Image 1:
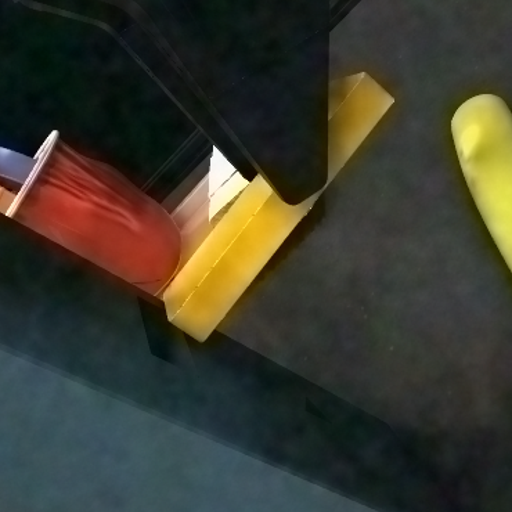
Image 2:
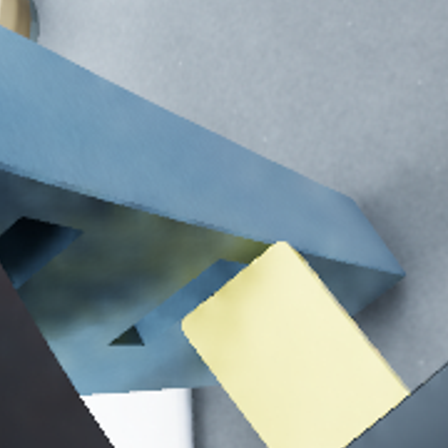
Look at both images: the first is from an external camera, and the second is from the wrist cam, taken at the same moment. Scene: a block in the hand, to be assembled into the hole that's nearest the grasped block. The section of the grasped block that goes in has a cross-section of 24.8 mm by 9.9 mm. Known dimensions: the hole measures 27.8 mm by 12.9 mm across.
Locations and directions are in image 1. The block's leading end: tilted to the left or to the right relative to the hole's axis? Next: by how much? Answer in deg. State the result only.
1.2° left
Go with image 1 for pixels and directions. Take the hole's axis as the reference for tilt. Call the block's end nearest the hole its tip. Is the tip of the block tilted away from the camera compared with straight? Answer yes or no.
no
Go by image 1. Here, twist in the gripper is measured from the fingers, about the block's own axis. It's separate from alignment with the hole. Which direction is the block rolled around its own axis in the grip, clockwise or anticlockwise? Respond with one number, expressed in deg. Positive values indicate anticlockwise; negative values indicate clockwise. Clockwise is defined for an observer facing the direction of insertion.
-9.1
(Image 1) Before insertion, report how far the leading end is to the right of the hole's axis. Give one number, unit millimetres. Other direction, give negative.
+1
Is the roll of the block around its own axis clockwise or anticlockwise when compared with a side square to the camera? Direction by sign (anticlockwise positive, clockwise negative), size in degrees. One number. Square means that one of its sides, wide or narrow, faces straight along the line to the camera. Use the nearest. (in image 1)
+15.3
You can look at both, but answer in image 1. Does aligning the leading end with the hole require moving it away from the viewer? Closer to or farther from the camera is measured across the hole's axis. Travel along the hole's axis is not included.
no
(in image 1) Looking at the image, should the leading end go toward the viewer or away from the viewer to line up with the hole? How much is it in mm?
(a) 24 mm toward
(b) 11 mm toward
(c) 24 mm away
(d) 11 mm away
b
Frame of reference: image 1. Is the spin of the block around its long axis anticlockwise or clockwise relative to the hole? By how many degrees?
10.7° clockwise
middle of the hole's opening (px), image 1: (165, 333)
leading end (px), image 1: (180, 318)
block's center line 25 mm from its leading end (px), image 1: (240, 242)
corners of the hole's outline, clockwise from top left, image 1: (136, 295), (177, 317), (199, 377), (151, 354)
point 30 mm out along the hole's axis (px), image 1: (241, 233)
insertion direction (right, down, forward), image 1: [-0.60, 0.79, 0.10]
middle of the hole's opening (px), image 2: (179, 305)
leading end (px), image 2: (236, 283)
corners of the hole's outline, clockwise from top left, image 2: (107, 345), (219, 258), (251, 265), (145, 345)
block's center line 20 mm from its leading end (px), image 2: (302, 368)
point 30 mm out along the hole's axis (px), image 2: (263, 445)
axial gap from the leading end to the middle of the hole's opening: 1 mm
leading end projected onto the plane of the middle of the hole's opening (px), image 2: (232, 277)
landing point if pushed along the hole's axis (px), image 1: (176, 322)
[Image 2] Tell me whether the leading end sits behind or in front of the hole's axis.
behind
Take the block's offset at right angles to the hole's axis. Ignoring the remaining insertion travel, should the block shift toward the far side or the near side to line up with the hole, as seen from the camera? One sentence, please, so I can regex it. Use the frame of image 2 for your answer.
It should shift toward the near side.
